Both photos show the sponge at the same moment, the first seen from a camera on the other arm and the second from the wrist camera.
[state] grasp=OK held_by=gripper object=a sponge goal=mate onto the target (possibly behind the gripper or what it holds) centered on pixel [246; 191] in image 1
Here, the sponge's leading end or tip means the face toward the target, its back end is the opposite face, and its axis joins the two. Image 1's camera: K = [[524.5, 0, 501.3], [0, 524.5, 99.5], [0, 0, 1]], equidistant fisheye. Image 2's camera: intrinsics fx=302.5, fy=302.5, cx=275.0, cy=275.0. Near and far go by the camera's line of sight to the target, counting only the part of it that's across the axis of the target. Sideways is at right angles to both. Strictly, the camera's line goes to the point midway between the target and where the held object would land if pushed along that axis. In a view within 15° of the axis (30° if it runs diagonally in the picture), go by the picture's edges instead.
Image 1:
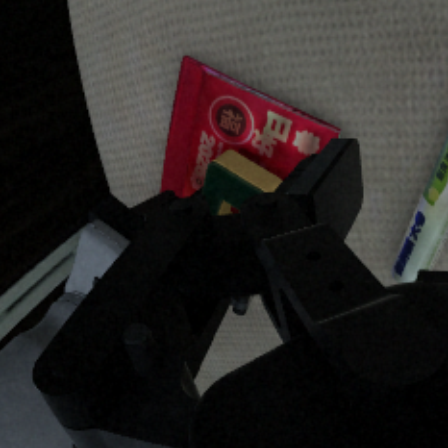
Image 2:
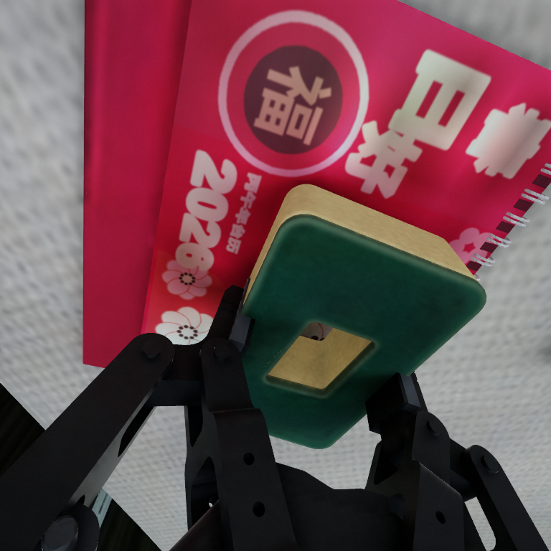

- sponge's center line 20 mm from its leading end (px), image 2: (312, 343)
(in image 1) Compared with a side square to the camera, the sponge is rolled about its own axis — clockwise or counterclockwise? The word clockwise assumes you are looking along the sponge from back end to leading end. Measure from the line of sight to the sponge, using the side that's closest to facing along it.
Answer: counterclockwise
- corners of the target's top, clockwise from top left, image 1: (203, 69), (340, 133), (291, 293), (177, 235)
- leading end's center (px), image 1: (244, 205)
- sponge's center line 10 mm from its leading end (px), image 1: (239, 210)
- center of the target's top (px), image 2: (307, 281)
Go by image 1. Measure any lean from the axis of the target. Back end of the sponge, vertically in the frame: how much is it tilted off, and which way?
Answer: 4°, up
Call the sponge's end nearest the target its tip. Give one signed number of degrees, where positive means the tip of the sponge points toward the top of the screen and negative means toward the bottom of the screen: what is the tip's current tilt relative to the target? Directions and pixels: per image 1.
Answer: -4
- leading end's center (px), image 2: (312, 312)
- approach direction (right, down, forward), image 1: [0.03, -0.31, 0.95]
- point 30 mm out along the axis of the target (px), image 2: (313, 322)
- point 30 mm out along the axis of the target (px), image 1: (232, 205)
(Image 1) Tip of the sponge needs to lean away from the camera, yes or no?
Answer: Yes
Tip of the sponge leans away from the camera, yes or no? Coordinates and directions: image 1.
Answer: No
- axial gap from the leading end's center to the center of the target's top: 11.3 mm
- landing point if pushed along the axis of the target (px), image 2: (310, 297)
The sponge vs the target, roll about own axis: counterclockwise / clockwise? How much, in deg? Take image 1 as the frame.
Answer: 4° clockwise
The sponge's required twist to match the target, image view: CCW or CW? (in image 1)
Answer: CCW
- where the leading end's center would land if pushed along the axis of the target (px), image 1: (249, 200)
